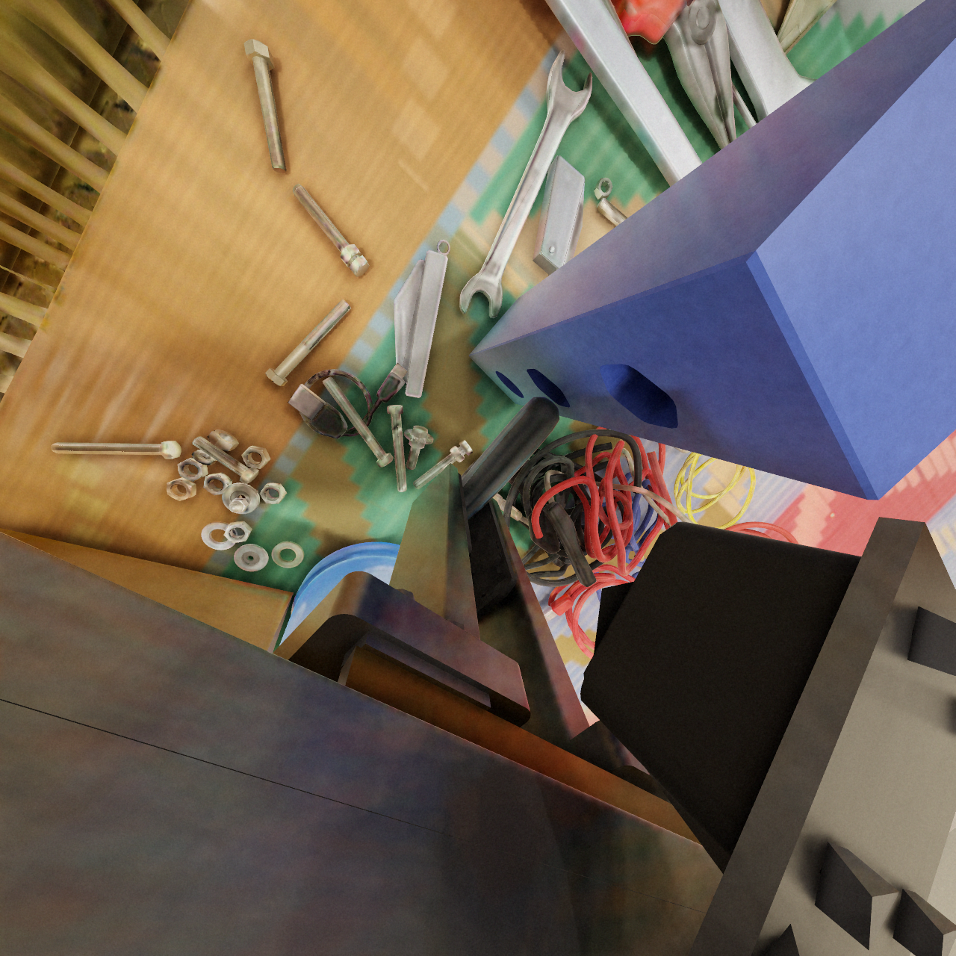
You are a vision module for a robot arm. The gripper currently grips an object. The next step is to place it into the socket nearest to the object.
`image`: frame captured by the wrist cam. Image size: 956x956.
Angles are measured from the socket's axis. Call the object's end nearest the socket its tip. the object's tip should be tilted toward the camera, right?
yes

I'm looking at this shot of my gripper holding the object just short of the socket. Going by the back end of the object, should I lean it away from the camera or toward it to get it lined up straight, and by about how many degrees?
Away from the camera, 2°

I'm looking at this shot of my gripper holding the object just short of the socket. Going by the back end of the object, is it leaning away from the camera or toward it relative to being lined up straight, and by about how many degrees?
Toward the camera, 2°

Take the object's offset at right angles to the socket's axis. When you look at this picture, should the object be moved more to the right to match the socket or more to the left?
left

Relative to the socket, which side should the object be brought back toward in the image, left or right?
Left

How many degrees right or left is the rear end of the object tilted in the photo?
2° right.

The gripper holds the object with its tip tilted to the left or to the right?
The tip is tilted to the left.

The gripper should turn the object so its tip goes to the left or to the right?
So the tip goes to the right.

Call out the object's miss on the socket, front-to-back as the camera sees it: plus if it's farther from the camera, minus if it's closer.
+3.8 mm

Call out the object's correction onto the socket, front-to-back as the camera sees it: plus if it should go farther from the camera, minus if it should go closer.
-3.8 mm
